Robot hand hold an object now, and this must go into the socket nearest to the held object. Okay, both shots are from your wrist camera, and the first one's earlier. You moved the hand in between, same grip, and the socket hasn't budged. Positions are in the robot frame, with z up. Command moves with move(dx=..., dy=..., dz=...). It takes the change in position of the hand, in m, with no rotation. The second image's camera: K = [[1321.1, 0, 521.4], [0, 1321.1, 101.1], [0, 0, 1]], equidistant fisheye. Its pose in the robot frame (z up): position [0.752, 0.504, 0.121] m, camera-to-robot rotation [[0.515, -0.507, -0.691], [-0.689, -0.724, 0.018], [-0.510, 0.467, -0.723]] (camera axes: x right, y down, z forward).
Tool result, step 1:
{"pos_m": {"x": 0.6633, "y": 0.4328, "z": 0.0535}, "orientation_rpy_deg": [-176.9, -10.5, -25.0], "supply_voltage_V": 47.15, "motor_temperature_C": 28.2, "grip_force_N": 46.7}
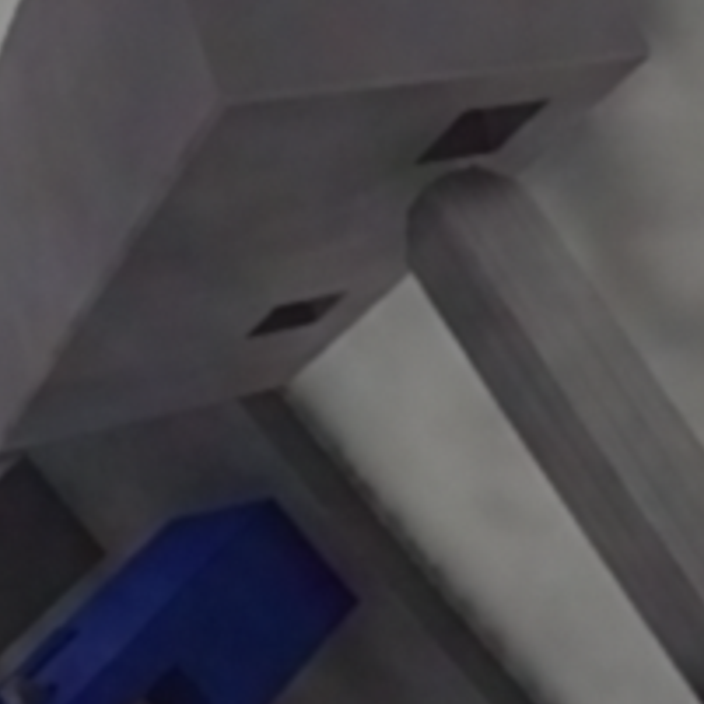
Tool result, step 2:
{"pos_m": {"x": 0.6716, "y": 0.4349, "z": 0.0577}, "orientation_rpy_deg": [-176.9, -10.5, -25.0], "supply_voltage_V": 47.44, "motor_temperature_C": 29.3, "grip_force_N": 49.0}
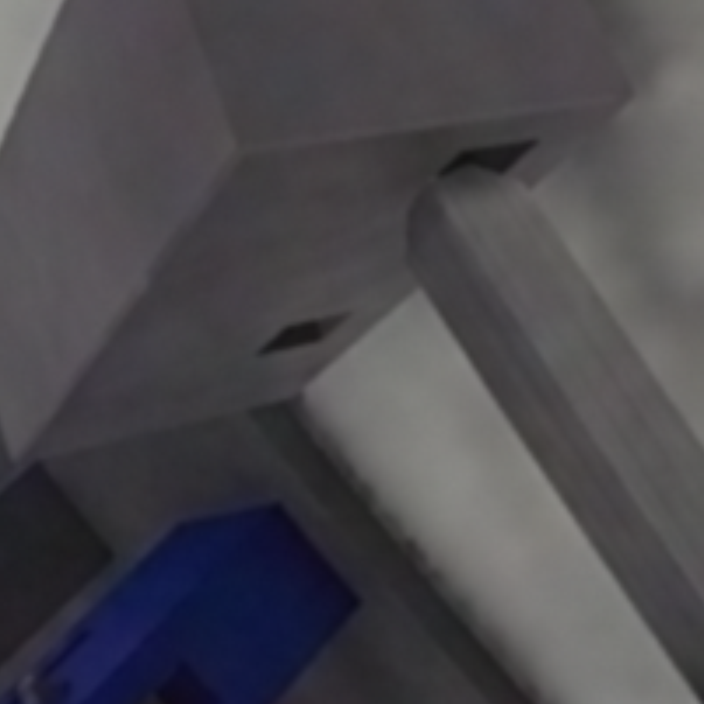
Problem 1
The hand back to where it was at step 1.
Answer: move(dx=-0.0083, dy=-0.0021, dz=-0.0042)
